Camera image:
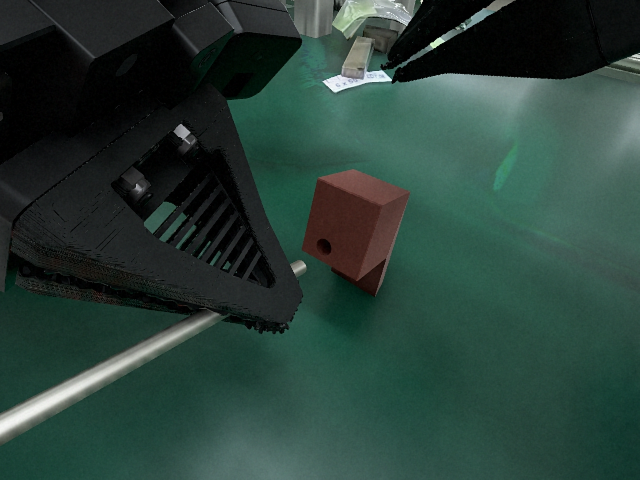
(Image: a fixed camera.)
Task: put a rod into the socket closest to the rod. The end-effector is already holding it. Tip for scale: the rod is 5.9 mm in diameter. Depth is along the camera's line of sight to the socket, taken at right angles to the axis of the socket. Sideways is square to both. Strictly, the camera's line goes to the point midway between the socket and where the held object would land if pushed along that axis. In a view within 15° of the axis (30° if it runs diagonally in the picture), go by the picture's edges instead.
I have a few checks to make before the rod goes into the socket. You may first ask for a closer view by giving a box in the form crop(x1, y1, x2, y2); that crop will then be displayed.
crop(290, 200, 400, 310)
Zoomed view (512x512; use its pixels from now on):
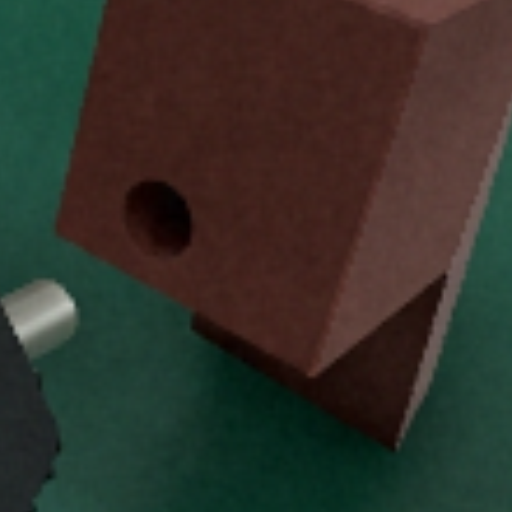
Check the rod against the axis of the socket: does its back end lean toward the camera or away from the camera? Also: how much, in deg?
Can't tell exactly from this view: somewhere between 13 deg toward and 19 deg away. I'd look again from closer, or from another side.
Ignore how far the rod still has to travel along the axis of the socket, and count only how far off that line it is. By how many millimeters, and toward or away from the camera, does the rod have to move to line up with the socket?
7.8 mm away from the camera.
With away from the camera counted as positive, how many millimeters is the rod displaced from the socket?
-7.8 mm
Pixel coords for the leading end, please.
[55, 308]
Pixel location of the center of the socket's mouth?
[157, 219]
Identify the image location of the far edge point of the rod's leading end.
[35, 319]
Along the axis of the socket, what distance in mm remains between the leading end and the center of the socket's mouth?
28.9 mm
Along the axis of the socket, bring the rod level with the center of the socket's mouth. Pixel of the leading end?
[222, 213]
